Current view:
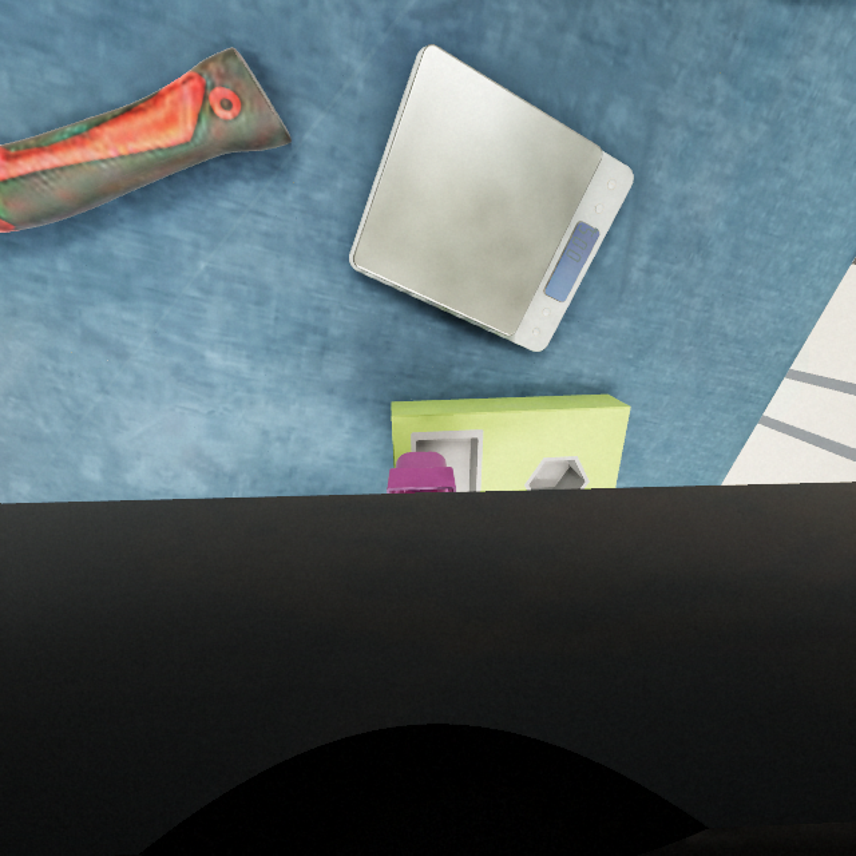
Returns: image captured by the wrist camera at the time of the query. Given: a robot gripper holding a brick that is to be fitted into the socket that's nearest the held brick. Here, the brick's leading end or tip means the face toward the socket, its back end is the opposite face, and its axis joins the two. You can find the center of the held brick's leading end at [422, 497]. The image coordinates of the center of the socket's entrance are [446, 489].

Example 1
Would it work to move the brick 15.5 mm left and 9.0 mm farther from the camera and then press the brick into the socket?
No. That move goes the wrong way. Swing the brick's back end 4 degrees right, pivoting on its leading end. Move the brick 15.5 mm right and 9.0 mm farther from the camera. Then slide it straight in.
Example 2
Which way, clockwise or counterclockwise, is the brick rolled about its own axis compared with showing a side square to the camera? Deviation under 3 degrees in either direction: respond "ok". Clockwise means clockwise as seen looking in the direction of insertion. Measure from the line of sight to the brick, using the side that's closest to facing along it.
ok
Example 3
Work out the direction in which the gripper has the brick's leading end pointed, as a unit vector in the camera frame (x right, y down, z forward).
[-0.03, -0.40, 0.91]
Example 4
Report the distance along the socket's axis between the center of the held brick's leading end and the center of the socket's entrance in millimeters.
18.1 mm
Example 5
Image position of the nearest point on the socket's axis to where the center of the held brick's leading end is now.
[451, 505]
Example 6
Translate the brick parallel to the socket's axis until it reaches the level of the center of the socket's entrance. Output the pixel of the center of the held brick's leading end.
[419, 482]
